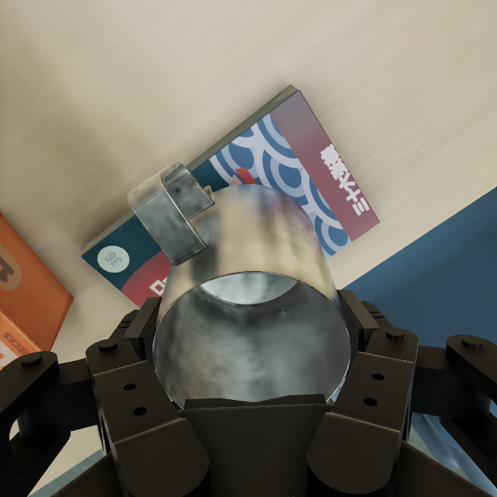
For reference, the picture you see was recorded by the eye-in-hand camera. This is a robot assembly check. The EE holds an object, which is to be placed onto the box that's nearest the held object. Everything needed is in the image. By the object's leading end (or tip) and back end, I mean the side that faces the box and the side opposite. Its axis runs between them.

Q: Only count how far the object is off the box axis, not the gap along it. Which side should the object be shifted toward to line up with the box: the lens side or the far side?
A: the far side
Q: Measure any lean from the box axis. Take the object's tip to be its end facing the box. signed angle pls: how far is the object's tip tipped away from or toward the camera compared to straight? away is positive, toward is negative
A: +6°
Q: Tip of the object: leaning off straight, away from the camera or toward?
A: Away
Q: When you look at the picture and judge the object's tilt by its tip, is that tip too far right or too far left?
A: The tip is too far right.
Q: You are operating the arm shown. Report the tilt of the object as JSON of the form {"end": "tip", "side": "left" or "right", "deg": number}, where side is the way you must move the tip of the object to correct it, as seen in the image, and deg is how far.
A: {"end": "tip", "side": "left", "deg": 9}
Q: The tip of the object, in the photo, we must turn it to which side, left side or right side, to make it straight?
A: left
